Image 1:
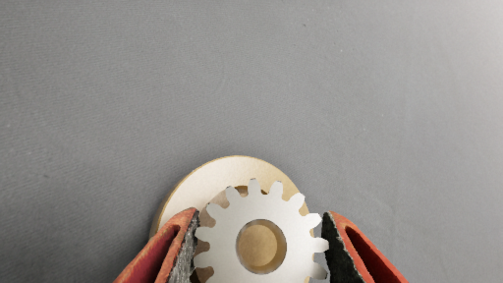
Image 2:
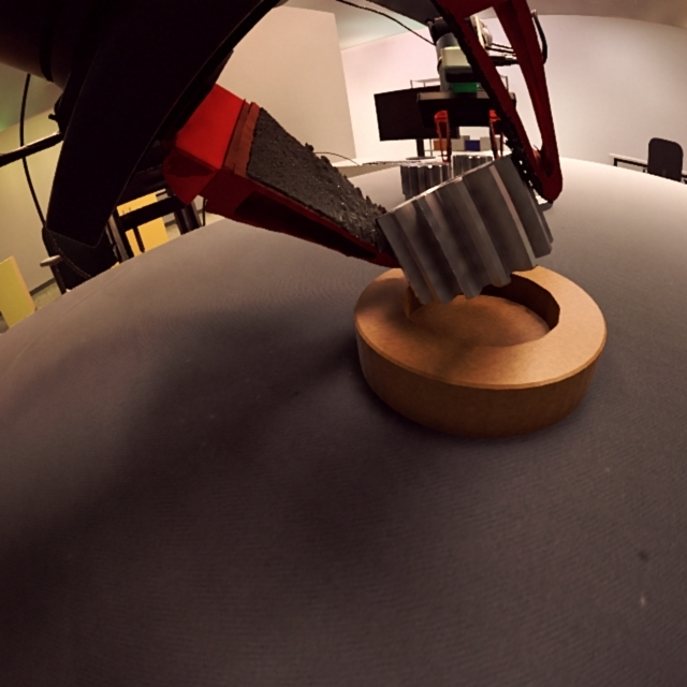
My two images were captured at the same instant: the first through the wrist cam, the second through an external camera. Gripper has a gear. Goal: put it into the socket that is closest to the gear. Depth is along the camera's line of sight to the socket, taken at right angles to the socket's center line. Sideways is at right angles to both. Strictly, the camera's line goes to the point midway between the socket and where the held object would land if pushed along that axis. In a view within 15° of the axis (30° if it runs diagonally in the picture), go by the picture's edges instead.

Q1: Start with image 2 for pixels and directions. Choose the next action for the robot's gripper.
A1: Tilt the gear's back end 26 deg to the right and 5 deg nearer to the camera, pivoting on its leading end. Then slide it straight in.

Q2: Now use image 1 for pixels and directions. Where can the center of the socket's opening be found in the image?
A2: [246, 241]

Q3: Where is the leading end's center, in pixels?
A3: [257, 244]

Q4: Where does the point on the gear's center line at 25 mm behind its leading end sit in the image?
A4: [261, 245]

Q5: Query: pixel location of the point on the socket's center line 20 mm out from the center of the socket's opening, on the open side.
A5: [269, 244]

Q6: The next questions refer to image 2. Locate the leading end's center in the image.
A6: [483, 267]

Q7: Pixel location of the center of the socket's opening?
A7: [481, 299]

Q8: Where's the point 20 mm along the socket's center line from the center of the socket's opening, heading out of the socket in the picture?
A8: [484, 233]

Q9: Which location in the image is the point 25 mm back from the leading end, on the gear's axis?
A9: [443, 184]

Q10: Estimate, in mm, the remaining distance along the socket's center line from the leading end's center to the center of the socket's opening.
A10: 11 mm

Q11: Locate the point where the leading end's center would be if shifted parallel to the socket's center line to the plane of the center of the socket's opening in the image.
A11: [481, 300]

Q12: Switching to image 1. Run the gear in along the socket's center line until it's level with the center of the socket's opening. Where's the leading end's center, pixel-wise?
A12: [246, 243]
